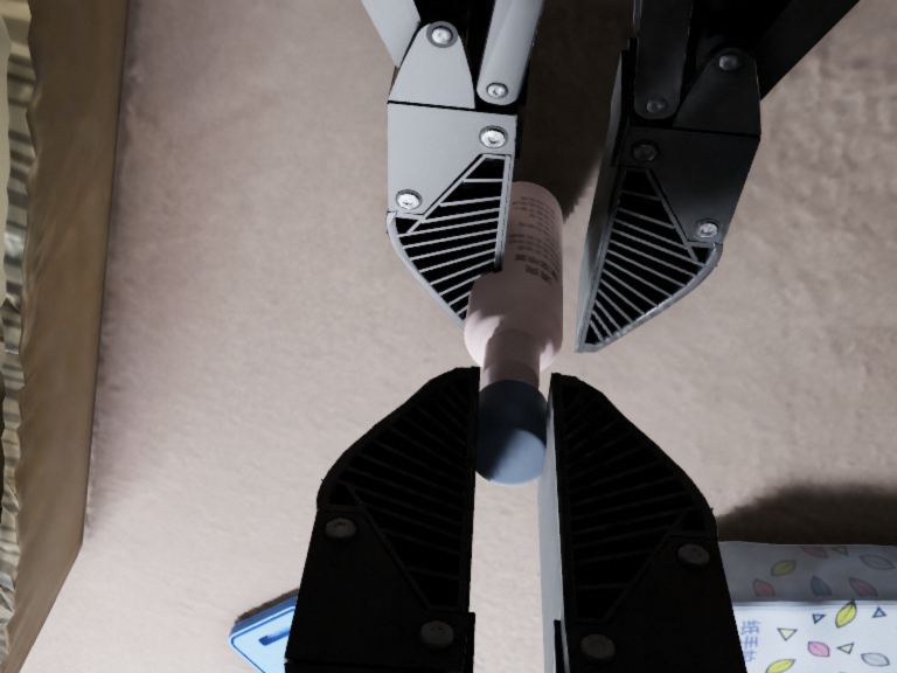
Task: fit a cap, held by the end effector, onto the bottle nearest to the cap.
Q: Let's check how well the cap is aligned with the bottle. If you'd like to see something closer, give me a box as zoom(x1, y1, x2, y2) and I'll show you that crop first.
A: zoom(460, 340, 630, 510)
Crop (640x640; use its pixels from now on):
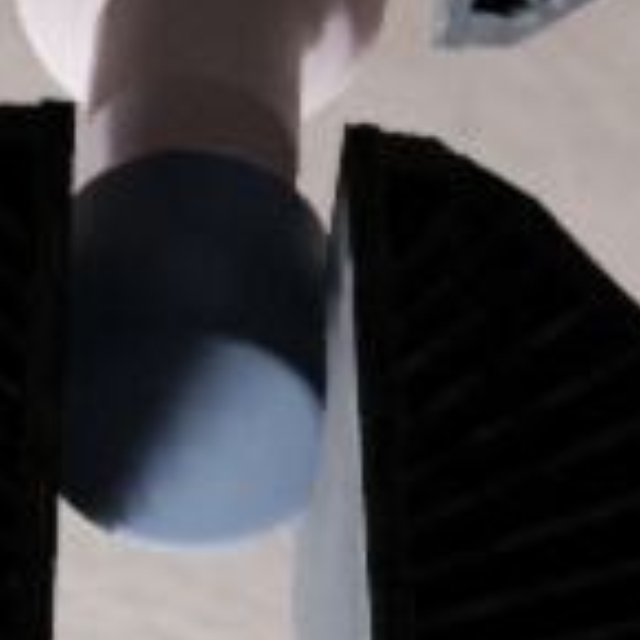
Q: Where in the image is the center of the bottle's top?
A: (188, 166)
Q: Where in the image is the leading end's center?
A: (188, 258)
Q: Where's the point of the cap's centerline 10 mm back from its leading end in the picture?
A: (187, 377)
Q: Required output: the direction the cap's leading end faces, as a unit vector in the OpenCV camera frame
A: [0.05, -0.54, 0.84]
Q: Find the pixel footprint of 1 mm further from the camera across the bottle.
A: 15.5
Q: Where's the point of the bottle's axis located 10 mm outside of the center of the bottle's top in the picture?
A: (181, 282)
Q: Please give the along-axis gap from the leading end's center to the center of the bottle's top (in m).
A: 0.003 m
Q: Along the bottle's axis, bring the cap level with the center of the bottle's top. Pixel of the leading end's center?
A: (190, 225)
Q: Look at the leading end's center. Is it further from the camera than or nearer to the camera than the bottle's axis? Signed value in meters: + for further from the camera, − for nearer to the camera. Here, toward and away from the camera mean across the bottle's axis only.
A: 0.004
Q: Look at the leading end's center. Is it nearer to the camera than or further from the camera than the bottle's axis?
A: further
